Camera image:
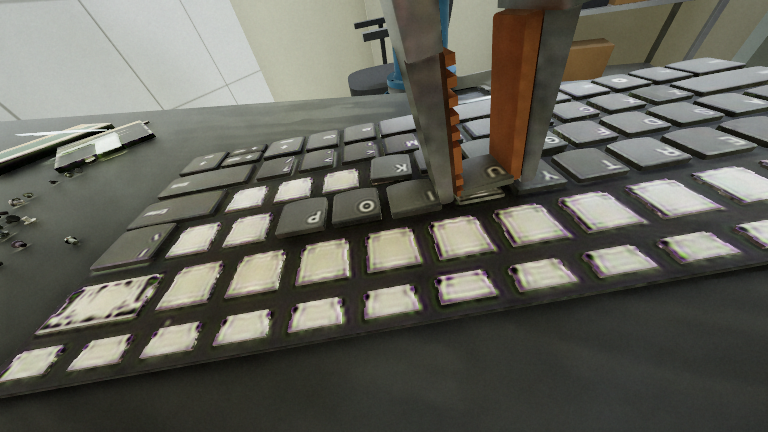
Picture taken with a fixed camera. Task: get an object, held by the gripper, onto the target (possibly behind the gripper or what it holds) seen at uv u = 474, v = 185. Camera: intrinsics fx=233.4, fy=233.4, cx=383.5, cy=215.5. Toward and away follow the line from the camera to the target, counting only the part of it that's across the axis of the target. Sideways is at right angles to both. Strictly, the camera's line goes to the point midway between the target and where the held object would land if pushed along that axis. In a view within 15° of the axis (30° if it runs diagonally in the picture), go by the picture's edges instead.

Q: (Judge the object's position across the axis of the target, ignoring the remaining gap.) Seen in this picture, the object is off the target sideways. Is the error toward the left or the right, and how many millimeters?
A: Toward the right, 0.6 mm

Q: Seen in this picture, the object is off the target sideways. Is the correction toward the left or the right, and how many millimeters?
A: Toward the left, 0.6 mm

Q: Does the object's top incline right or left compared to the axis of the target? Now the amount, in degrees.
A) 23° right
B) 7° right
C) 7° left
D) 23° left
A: C

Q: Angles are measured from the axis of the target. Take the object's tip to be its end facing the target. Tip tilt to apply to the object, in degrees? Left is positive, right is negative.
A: +7°

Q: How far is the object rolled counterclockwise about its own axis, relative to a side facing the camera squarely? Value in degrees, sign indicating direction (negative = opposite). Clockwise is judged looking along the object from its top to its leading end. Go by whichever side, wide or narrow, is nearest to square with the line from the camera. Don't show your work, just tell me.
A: 19
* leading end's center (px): (477, 175)
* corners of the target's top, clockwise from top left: (446, 177), (486, 170), (505, 193), (460, 202)
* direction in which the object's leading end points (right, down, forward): [0.28, 0.70, 0.66]
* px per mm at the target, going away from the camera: 1.9
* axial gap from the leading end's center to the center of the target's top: 3.7 mm
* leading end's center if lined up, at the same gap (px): (475, 175)
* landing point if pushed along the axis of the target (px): (476, 185)
